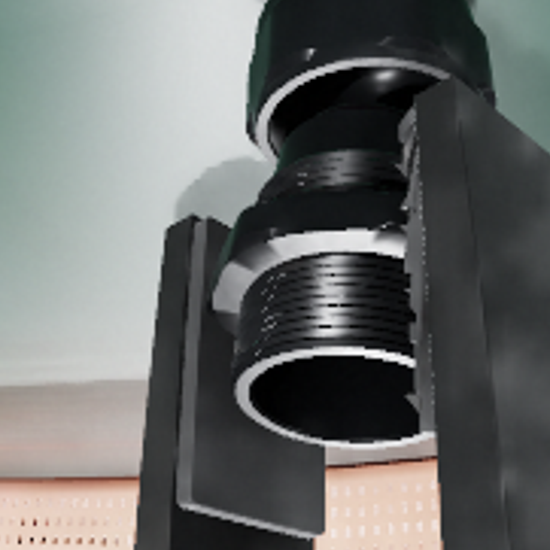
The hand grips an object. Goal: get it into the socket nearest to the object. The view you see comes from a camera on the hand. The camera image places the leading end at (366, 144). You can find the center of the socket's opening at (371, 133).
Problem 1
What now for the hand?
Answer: Swing the object's back end 5 deg right and 6 deg to the far side, pivoting on its leading end. Then slide it straight in.
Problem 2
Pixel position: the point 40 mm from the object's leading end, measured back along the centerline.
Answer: (352, 366)
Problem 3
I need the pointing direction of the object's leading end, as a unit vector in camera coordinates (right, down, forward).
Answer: [0.06, -0.75, 0.66]
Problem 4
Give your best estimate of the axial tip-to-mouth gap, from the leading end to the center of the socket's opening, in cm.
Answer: 0.25 cm
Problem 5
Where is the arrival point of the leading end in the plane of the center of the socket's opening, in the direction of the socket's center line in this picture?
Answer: (365, 132)
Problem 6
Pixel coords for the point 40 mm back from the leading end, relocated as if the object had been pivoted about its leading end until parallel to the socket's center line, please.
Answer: (378, 377)
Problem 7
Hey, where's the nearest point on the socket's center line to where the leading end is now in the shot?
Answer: (371, 145)
